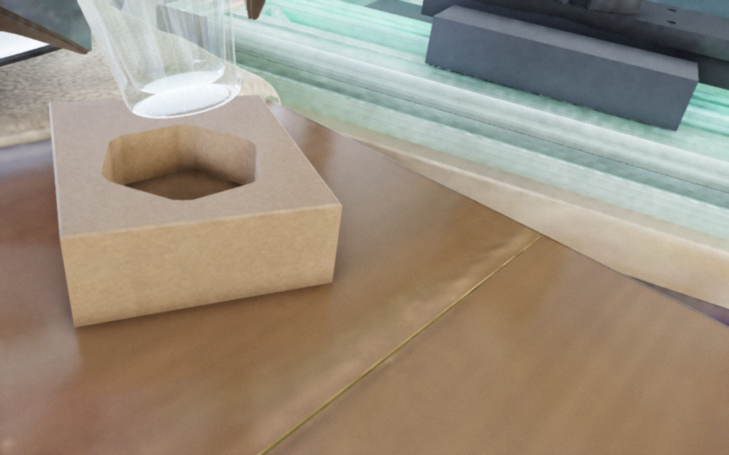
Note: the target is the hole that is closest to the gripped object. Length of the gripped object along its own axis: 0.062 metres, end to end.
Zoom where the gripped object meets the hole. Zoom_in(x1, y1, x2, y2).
zoom_in(30, 0, 330, 300)
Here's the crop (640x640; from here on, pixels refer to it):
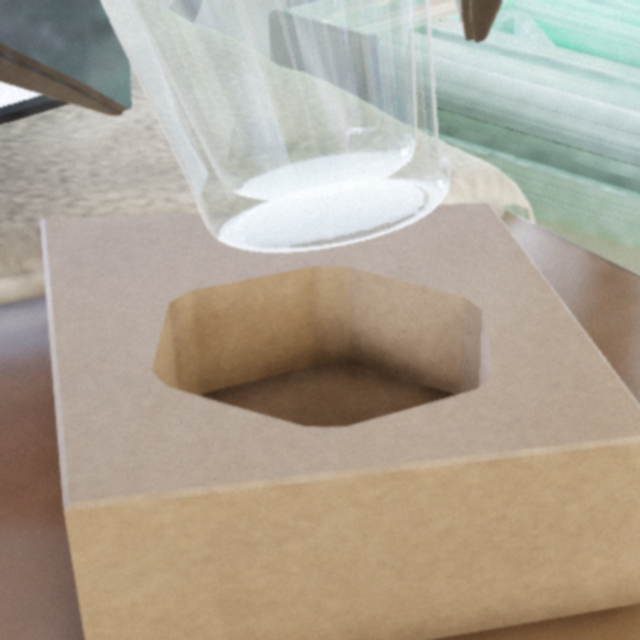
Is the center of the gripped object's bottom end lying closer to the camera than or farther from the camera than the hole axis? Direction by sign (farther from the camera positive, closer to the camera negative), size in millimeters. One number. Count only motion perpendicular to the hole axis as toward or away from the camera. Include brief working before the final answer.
Bottom at [333, 212], hole at [329, 338]
Gap along the axis ≈ 5.2 mm
Pushed straight in, it lands at [334, 244]
Its miss has a component of 92.9 px farther from the camera
Scale that way ≈ 3.03 px/mm
Offset = 92.9 / 3.03 = 30.7 mm
Final answer: 30.7
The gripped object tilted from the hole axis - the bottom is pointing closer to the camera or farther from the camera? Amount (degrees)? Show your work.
If it were straight, the gripped object would be seen about 68° from end-on
It's seen about 74° from end-on
Its back end leans 74 - 68 = 6° farther from the camera, so its bottom points closer to the camera
Final answer: 6° closer
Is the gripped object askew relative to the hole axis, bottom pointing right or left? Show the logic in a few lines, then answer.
Bottom at [333, 212]
20 mm back along its center line: [298, 78]
If it were straight, that would be at [330, 80]
The difference has a component of 31.2 px left
At about 7.33 px/mm, that's 31.2 / 7.33 = 4.3 mm
Its back end leans asin(4.3 / 20) = 12° that way, so its bottom points right
Final answer: right
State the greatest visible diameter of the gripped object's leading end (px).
243
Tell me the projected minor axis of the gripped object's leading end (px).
69
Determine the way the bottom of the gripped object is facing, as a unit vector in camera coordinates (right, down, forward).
[0.10, 0.86, 0.51]
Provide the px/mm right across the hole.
7.8
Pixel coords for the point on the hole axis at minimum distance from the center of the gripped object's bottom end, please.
[328, 302]
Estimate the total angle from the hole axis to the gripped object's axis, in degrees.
13
